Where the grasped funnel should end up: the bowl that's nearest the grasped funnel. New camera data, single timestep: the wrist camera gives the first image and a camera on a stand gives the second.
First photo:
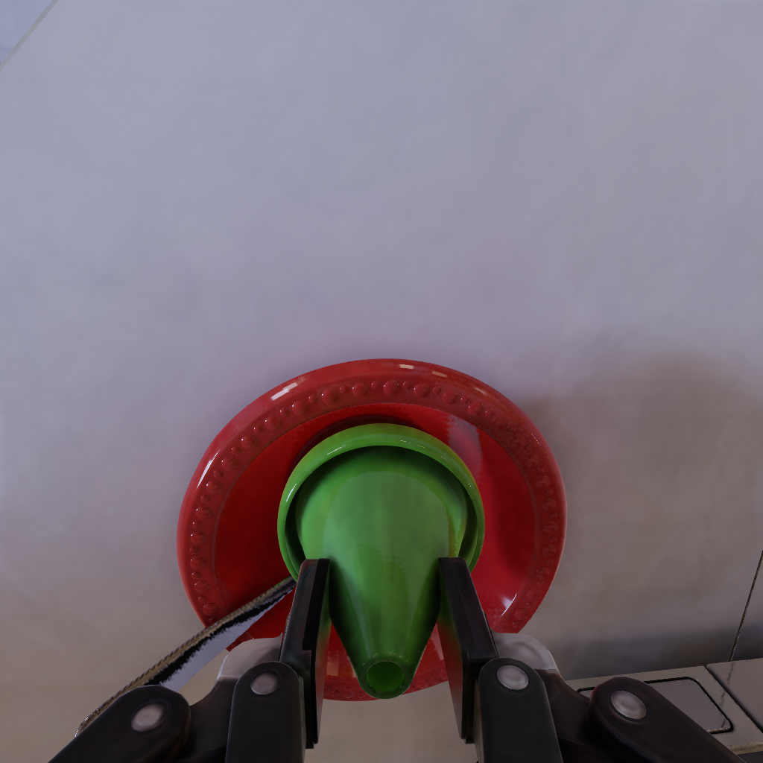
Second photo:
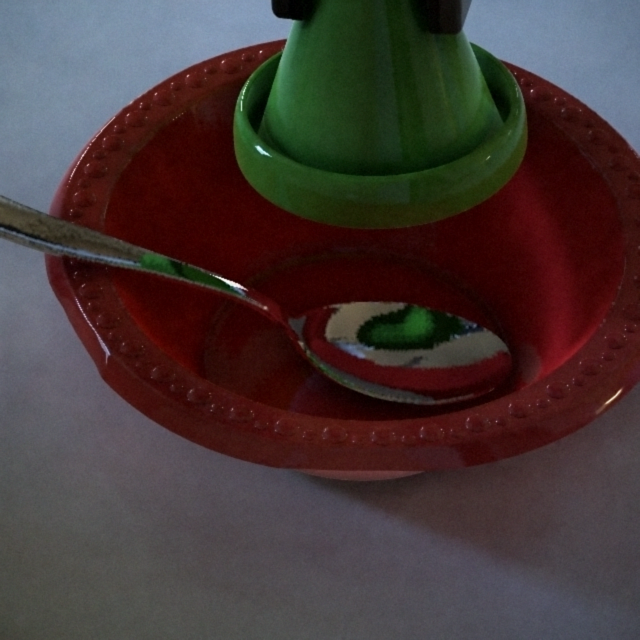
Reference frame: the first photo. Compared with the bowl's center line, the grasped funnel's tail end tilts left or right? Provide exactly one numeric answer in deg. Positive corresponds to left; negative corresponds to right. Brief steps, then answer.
Leading end at [381, 516]
50 mm back along its center line: [385, 616]
If it were straight, that would be at [404, 626]
The difference has a component of 16.9 px left
At about 3.96 px/mm, that's 16.9 / 3.96 = 4.3 mm
Its tail end leans asin(4.3 / 50) = 5° that way, so its leading end points right
=> 5
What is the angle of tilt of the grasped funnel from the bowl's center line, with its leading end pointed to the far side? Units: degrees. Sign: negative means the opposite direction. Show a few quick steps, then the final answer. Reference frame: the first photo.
If it were straight, the grasped funnel would be seen about 34° from end-on
It's seen about 29° from end-on
Its tail end leans 34 - 29 = 5° to the near side, so its leading end points to the far side
=> 5
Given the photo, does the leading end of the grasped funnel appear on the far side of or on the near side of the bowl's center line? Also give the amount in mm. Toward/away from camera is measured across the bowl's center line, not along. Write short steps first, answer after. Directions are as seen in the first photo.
The first photo: leading end at [381, 516], bowl at [381, 557]
The second photo: leading end at [380, 143], bowl at [364, 223]
Let g be the gap along the axis, d the offset away from the first photo's camera, and s the offset to the right in the first photo
s ≈ 2.7 mm
In the first photo it looks -13.6 mm out along the axis: 0.62 g + 0.79 d - 0.01 s = -13.6
In the second photo it looks 19.3 mm out along the axis: 0.74 g - 0.68 d = 19.3
Solving: g = 6.0 mm, d = -21.9 mm
=> near side, 21.9 mm
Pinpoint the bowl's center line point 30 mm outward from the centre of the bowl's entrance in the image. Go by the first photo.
[392, 618]
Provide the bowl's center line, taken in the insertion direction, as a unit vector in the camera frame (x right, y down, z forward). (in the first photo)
[-0.12, -0.30, 0.95]
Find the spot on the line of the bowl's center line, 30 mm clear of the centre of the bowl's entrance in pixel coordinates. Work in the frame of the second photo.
[370, 125]
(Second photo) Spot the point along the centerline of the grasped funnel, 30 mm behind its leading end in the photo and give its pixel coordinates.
[375, 38]
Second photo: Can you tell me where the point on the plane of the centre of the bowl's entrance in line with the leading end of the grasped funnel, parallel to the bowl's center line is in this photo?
[379, 162]
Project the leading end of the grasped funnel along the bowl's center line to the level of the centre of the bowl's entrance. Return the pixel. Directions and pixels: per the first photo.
[379, 506]
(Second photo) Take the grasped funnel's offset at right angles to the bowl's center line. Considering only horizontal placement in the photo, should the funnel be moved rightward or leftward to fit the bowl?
It should be moved leftward.
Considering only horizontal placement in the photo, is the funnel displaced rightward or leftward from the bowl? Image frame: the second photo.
It's displaced rightward.
